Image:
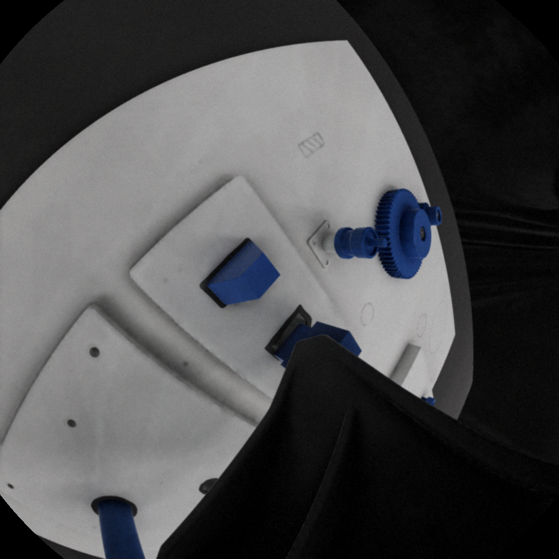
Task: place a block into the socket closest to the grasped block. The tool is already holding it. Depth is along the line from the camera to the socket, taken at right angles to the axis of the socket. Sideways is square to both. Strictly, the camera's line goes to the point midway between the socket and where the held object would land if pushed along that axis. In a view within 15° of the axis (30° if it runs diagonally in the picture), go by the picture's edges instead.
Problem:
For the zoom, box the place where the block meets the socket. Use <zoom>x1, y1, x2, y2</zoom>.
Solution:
<zoom>230, 290, 340, 400</zoom>
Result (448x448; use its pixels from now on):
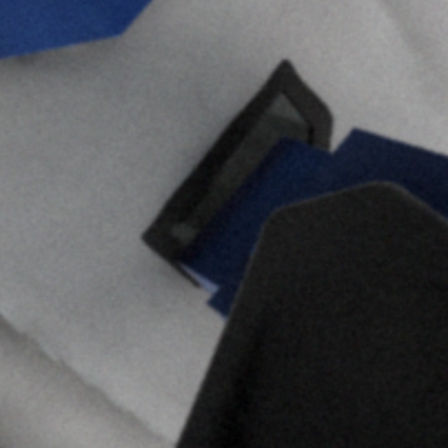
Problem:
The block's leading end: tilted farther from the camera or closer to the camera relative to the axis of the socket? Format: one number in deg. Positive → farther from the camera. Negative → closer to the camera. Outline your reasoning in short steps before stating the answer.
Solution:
If it were straight, the block would be seen about 42° from end-on
It's seen about 39° from end-on
Its back end leans 42 - 39 = 3° closer to the camera, so its leading end points farther from the camera
Final answer: 3
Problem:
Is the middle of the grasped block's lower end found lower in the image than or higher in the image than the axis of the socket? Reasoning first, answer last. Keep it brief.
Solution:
Leading end at (251, 220), socket at (254, 187)
Gap along the axis ≈ 1.7 mm
Pushed straight in, it lands at (240, 215)
Its miss has a component of 30.6 px down in the image
Scale that way ≈ 9.82 px/mm
Offset = 30.6 / 9.82 = 3.1 mm
Final answer: Lower
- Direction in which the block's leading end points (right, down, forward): [-0.53, -0.07, 0.85]
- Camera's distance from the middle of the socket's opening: 10.1 cm
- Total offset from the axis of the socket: 3.1 mm
